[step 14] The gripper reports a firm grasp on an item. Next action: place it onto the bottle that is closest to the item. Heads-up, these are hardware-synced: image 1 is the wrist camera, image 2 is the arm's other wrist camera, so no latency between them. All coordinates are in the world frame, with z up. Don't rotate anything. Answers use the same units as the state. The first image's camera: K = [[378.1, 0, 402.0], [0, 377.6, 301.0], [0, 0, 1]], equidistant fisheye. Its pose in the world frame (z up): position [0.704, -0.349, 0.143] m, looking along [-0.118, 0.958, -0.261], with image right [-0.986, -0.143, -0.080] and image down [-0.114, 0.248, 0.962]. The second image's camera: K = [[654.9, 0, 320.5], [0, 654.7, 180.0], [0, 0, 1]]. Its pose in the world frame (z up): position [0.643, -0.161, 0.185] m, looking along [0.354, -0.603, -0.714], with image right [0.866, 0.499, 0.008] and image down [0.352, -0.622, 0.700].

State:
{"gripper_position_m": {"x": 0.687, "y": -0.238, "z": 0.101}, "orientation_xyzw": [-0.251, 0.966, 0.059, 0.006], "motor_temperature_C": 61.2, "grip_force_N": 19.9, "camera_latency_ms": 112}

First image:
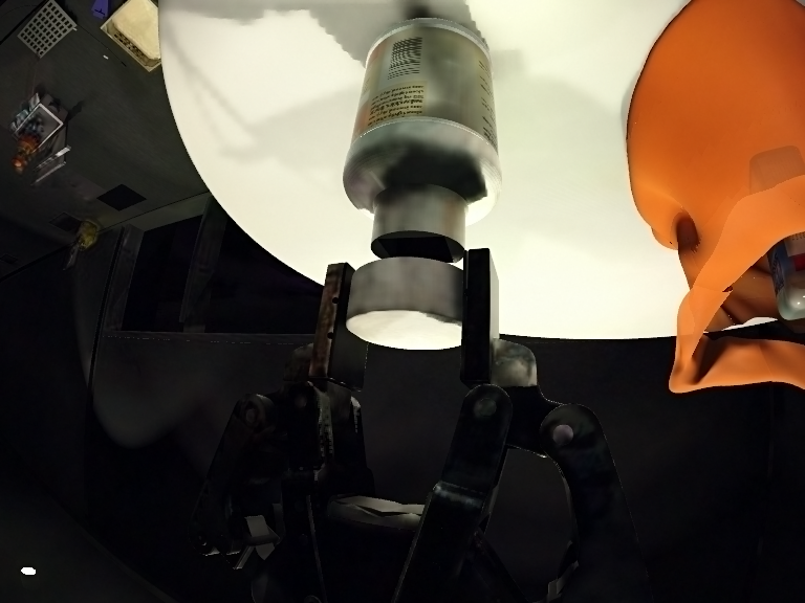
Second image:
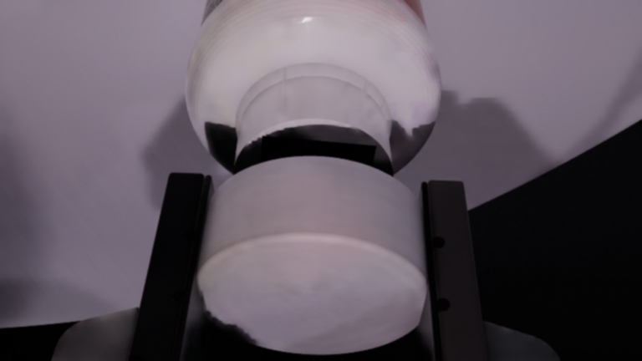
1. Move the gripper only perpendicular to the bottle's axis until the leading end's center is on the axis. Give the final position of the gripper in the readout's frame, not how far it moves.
{"x": 0.687, "y": -0.238, "z": 0.101}
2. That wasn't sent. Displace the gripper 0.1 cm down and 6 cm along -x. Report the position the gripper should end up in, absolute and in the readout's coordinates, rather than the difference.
{"x": 0.627, "y": -0.238, "z": 0.100}
